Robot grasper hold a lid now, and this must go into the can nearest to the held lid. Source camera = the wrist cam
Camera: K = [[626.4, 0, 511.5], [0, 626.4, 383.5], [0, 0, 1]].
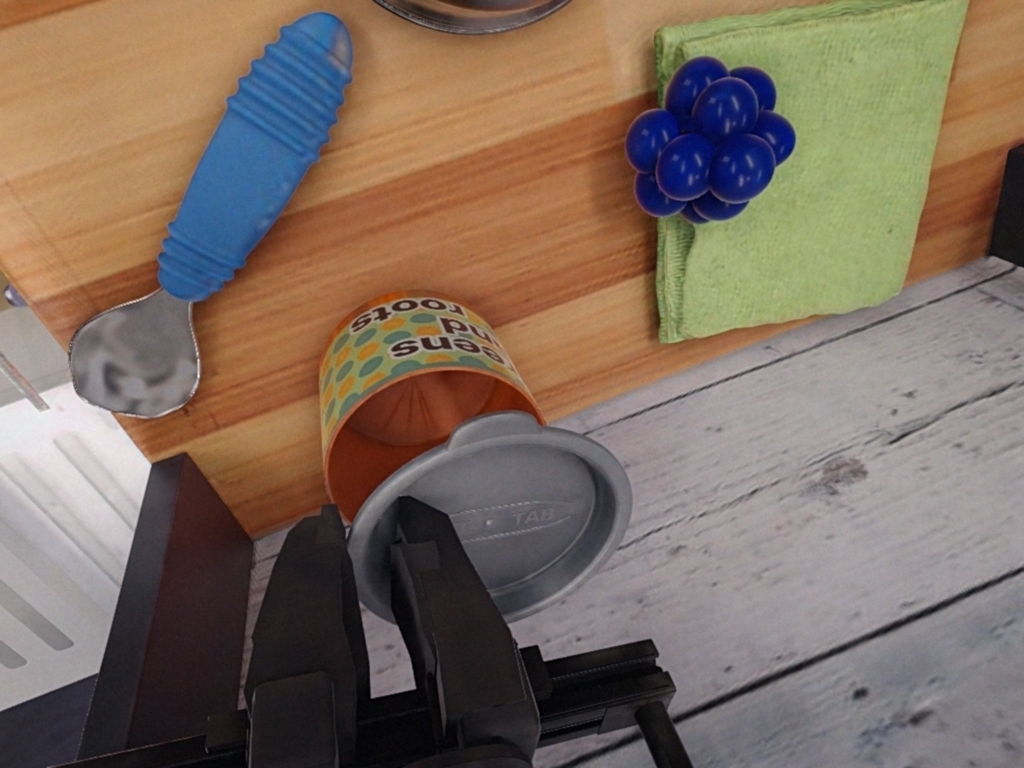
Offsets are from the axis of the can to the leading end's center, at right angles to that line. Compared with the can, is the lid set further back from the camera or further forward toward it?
Further forward

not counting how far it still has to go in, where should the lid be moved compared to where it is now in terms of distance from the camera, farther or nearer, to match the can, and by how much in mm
farther, 6.9 mm

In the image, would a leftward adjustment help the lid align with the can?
Yes

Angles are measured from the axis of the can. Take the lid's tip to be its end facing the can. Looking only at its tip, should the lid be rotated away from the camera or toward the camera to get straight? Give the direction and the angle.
Away from the camera, 5.0°

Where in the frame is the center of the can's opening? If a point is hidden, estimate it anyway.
[441, 465]

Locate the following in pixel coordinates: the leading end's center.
[489, 522]

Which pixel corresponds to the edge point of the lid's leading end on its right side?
[598, 485]

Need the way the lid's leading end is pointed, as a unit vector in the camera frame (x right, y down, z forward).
[-0.27, -0.58, 0.77]

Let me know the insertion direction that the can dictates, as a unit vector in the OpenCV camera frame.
[-0.27, -0.51, 0.82]

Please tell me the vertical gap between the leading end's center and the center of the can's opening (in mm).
33.0 mm

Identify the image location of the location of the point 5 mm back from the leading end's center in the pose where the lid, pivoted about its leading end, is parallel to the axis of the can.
[494, 537]

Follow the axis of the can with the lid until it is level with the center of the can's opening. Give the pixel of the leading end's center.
[460, 438]

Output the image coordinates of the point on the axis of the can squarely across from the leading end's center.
[465, 551]

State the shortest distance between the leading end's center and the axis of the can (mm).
9.9 mm
